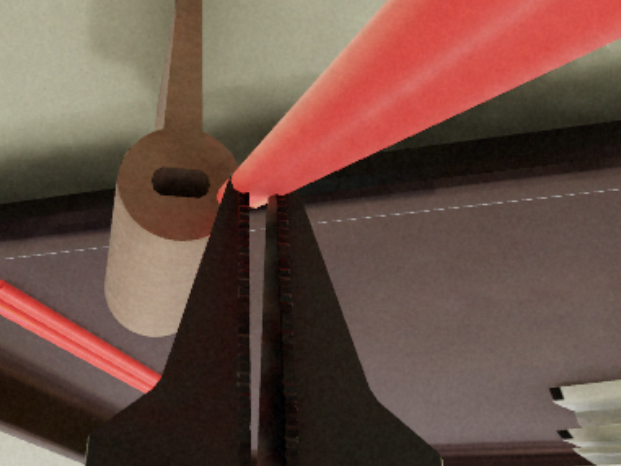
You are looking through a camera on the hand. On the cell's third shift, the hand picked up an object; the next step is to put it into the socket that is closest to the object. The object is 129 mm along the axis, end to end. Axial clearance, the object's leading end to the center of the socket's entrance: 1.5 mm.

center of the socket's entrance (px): (180, 182)
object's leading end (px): (240, 197)
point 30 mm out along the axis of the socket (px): (207, 72)
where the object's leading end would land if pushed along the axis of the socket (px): (239, 201)

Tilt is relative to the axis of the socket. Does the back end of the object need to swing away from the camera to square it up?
Yes

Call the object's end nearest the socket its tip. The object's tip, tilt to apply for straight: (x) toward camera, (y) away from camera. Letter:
x
